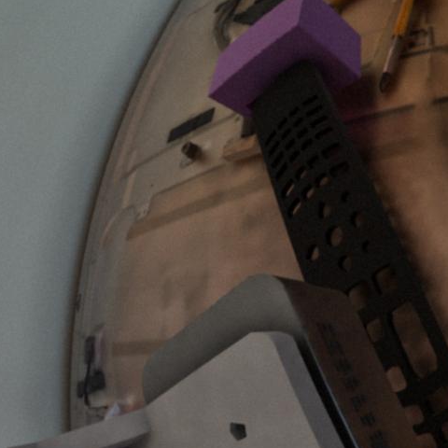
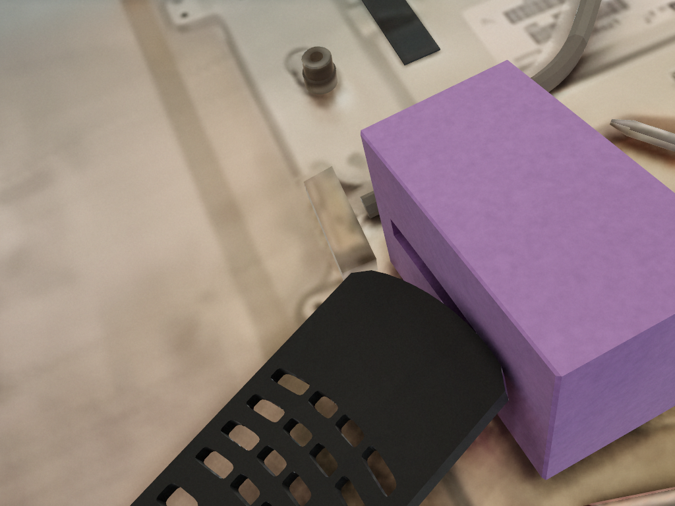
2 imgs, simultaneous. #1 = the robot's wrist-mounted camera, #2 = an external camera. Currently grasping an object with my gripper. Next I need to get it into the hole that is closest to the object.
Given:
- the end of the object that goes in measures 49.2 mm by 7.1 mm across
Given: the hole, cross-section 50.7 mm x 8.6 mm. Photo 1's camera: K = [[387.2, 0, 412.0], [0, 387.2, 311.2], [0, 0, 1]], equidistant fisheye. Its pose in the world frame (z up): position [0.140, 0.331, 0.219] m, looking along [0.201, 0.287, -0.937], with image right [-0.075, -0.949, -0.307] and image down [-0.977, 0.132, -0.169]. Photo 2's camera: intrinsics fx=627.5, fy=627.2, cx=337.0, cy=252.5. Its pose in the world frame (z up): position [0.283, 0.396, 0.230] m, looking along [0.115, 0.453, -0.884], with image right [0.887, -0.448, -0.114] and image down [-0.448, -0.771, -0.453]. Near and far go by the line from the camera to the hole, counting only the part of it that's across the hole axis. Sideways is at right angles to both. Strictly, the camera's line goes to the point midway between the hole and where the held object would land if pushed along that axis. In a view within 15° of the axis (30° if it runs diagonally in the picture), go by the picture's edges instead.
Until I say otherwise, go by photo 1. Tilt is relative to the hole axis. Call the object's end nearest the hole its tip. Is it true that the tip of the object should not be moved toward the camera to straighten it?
No

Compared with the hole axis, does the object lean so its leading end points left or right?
left

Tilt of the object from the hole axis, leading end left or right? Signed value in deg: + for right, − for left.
-18

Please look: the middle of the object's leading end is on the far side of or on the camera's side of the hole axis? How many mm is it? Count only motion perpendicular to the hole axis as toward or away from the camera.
10.9 mm to the camera's side

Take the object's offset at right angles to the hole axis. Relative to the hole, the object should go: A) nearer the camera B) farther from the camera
B

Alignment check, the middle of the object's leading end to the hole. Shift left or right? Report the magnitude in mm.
0.8 mm left

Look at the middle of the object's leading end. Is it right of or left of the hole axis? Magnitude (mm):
0.8 mm right
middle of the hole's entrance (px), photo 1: (275, 90)
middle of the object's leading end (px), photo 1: (278, 81)
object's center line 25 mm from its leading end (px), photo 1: (287, 107)
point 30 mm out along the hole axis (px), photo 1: (270, 125)
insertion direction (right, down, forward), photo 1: [-0.08, -0.98, 0.20]
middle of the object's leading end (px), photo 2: (443, 307)
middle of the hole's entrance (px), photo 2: (438, 288)
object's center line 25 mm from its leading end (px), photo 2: (373, 385)
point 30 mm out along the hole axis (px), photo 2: (334, 342)
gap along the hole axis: 3.4 mm
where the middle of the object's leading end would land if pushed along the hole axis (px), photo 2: (455, 301)
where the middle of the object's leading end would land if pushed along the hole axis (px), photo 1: (278, 78)

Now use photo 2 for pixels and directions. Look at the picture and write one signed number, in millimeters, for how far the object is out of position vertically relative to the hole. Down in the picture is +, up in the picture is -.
+4.7 mm

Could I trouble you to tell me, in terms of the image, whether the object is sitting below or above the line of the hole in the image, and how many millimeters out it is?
Below, 4.7 mm
